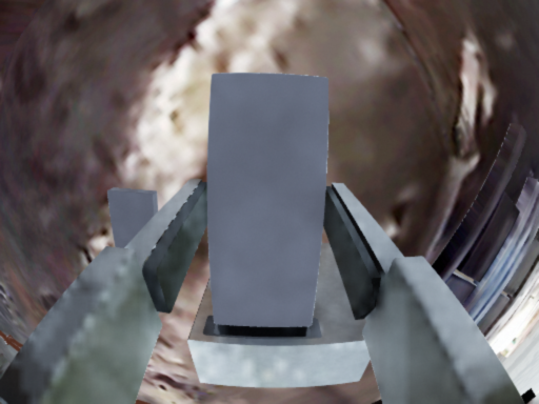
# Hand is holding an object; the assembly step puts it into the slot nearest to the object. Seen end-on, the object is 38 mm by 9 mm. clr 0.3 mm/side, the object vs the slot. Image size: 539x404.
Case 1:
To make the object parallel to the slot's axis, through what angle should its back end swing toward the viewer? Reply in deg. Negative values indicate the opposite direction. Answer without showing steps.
8
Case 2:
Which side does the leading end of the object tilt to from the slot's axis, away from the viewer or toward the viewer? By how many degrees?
Toward, 8 degrees
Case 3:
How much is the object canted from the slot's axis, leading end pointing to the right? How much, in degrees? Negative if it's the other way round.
0
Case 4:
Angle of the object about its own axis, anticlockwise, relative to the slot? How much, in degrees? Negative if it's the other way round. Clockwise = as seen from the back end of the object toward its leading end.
1
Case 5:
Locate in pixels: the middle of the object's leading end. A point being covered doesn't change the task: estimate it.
(262, 320)
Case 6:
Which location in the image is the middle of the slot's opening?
(262, 328)
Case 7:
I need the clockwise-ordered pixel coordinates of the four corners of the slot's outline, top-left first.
(217, 317), (308, 320), (311, 336), (213, 333)
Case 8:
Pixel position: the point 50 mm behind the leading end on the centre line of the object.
(266, 195)
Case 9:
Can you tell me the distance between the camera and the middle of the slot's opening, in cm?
10.3 cm
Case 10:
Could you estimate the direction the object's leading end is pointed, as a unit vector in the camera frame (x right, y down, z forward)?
[-0.03, 0.99, 0.17]
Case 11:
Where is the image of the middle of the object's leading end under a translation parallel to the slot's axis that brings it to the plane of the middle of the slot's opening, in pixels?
(262, 327)
